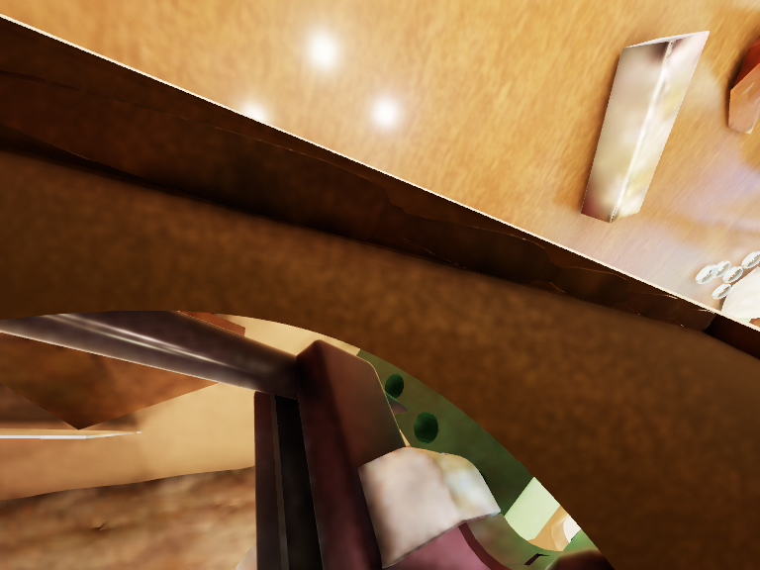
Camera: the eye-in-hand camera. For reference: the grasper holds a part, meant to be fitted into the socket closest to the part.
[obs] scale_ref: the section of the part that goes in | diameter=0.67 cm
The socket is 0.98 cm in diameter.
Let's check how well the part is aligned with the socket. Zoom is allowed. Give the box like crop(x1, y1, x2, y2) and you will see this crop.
crop(350, 370, 450, 470)
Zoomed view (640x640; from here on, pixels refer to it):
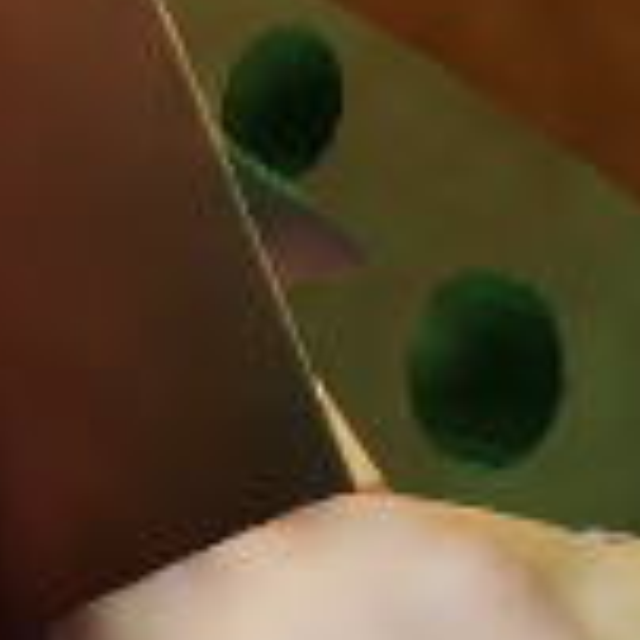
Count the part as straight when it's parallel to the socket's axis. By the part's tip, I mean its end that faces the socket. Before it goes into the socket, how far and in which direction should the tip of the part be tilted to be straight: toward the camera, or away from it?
7° toward the camera
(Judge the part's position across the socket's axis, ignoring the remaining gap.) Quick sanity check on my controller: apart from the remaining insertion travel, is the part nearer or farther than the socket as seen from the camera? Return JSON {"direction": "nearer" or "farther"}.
{"direction": "farther"}
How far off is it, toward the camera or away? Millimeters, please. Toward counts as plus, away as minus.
-3 mm
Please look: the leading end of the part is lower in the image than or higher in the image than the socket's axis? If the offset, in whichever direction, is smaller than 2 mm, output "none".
Higher
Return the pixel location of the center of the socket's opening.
(482, 366)
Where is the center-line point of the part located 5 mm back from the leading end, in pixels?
(300, 241)
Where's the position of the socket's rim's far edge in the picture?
(408, 344)
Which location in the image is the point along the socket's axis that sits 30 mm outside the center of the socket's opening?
(80, 257)
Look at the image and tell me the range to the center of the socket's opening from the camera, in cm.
10.8 cm
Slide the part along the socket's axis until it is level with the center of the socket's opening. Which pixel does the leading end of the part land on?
(454, 289)
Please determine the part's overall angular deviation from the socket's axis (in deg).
7 degrees
